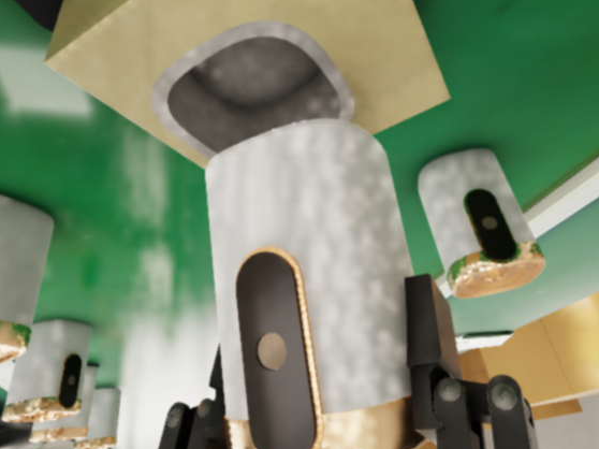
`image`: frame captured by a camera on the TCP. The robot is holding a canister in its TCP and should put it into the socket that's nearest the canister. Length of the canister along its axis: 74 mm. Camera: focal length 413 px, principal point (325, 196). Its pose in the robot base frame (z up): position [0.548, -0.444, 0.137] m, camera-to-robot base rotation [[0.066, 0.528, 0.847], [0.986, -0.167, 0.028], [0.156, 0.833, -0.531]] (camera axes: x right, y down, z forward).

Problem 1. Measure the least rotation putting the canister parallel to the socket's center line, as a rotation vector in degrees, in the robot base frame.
[0, -15, 0]

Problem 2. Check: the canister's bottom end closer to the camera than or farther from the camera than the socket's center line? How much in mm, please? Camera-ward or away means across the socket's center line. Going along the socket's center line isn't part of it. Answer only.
farther, 0.5 mm

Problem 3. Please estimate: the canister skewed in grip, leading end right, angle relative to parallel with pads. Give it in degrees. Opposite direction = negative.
-1

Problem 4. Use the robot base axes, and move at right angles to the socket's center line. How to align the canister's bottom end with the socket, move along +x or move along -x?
-x

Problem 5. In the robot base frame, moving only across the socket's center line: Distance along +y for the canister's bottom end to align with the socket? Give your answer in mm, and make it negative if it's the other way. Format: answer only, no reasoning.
-10.5

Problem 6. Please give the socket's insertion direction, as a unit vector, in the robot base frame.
[0.00, 0.00, -1.00]

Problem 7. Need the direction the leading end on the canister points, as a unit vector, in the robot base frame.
[-0.26, 0.00, -0.96]

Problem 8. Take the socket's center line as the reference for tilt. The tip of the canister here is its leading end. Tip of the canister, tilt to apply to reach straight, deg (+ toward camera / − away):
-15°

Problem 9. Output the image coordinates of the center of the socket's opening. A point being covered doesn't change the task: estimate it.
(258, 110)

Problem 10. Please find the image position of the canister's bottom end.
(299, 160)

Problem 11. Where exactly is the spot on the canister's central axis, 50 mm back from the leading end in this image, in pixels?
(326, 333)

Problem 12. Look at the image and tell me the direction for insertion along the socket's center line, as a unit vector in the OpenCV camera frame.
[-0.16, -0.83, 0.53]

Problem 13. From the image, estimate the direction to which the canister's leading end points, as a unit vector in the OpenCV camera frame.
[-0.16, -0.94, 0.29]

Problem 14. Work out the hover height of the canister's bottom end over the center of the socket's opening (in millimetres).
22.1 mm

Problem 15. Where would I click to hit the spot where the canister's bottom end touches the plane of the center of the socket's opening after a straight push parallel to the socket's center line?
(291, 107)

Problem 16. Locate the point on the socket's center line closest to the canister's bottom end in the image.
(263, 163)
